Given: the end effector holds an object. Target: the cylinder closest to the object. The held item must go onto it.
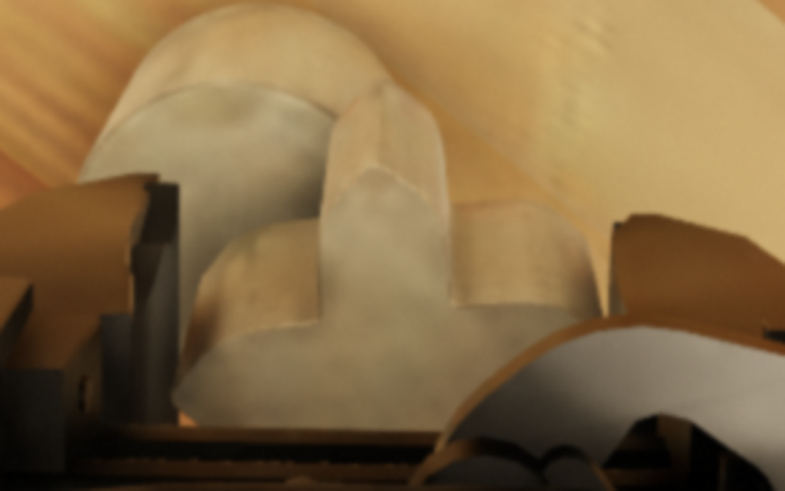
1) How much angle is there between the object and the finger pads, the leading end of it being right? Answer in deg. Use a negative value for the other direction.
0

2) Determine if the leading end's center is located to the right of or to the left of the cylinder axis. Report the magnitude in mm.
14 mm right
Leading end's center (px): [394, 263]
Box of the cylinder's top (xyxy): [67, 78, 401, 394]
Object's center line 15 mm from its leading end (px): [392, 328]
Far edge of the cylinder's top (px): [206, 392]
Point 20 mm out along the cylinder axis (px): [209, 324]
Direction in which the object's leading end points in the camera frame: [-0.04, -0.28, 0.96]
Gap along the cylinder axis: 2 mm
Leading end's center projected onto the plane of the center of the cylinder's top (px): [395, 254]
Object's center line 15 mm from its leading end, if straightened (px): [388, 326]
